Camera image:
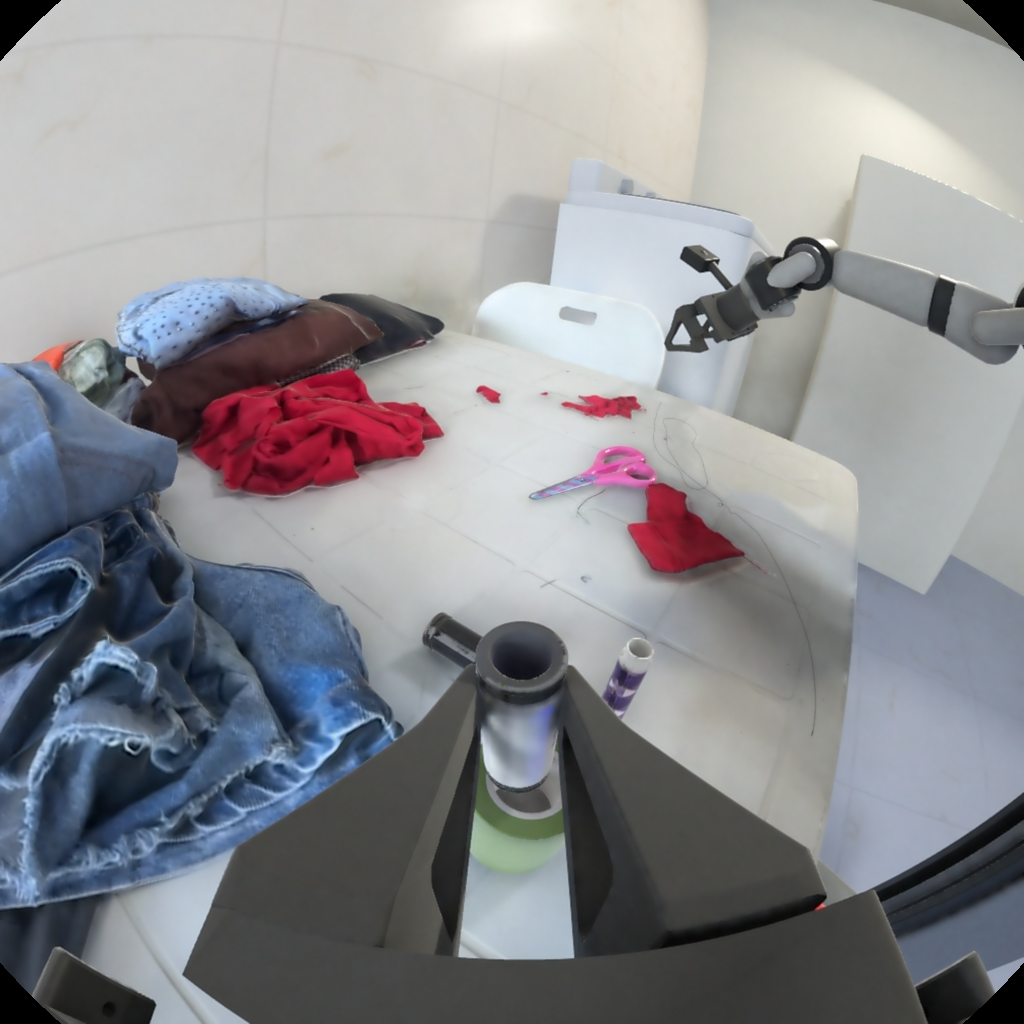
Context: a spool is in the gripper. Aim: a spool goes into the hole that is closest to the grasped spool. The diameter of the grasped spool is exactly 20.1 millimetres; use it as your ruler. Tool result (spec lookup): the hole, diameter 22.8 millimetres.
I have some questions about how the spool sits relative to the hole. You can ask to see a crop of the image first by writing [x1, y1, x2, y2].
[340, 600, 620, 880]
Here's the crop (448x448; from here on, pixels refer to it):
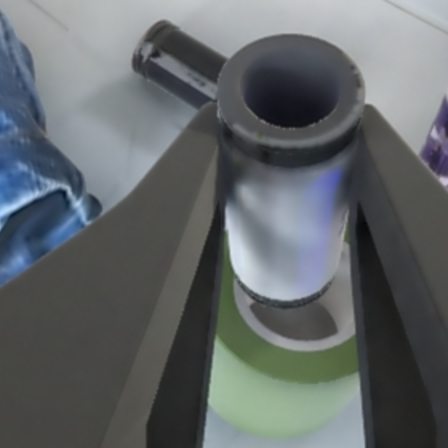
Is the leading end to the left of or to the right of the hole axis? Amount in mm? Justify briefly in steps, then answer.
Leading end at (285, 264), hole at (304, 287)
Gap along the axis ≈ 2.0 mm
Pushed straight in, it lands at (283, 268)
Its miss has a component of 25.1 px left
Scale that way ≈ 5.23 px/mm
Offset = 25.1 / 5.23 = 4.8 mm
=> 4.8 mm left
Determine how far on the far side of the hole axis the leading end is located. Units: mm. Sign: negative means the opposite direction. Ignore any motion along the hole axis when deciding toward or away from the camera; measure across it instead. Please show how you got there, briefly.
Leading end at (285, 264), hole at (304, 287)
Gap along the axis ≈ 2.0 mm
Pushed straight in, it lands at (283, 268)
Its miss has a component of 13.1 px to the far side
Scale that way ≈ 4.53 px/mm
Offset = 13.1 / 4.53 = 2.9 mm
=> +2.9
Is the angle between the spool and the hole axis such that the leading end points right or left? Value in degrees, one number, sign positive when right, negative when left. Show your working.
Leading end at (285, 264)
50 mm back along its center line: (290, 116)
If it were straight, that would be at (323, 112)
The difference has a component of 30.3 px left
At about 7.17 px/mm, that's 30.3 / 7.17 = 4.2 mm
Its top leans asin(4.2 / 50) = 5° that way, so its leading end points right
=> +5
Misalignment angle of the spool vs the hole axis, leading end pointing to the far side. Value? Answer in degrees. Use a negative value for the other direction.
+2
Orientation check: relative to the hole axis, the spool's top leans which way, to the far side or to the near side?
near side
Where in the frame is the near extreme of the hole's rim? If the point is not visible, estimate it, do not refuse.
(289, 339)
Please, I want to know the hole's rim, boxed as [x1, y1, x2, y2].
[244, 237, 363, 341]
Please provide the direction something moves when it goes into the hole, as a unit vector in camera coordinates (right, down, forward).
[-0.10, 0.83, 0.55]
